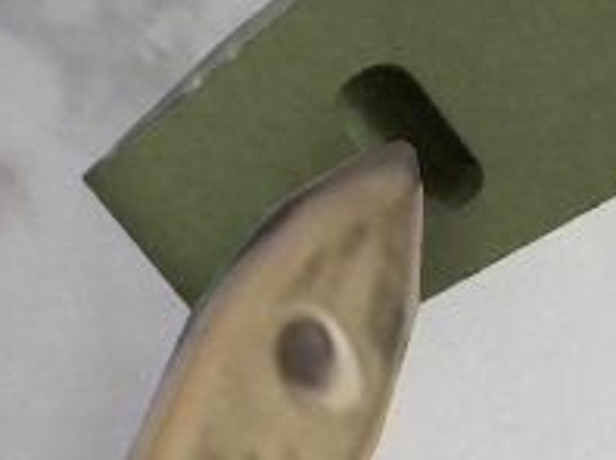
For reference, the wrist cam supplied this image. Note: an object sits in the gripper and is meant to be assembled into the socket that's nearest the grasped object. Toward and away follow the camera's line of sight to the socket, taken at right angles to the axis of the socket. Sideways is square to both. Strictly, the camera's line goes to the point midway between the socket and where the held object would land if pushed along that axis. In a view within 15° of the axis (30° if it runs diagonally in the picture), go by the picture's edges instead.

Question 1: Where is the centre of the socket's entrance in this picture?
(407, 142)
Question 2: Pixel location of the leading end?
(397, 152)
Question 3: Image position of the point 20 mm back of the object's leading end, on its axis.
(336, 281)
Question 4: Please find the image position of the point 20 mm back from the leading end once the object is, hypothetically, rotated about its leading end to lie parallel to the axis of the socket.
(317, 248)
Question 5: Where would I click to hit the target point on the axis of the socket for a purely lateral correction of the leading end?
(396, 156)
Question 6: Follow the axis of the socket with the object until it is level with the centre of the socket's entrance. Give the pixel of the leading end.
(409, 138)
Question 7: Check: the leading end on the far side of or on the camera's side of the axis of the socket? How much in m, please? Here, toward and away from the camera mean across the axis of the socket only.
0.0005 m to the camera's side
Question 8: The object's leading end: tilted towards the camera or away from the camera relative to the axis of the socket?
Towards
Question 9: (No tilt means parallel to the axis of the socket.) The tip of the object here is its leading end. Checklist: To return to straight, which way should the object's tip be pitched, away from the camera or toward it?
The tip should be pitched 6° away from the camera.
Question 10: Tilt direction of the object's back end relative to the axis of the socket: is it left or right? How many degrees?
10° right
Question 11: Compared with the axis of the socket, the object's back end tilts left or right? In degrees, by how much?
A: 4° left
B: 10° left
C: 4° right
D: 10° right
D
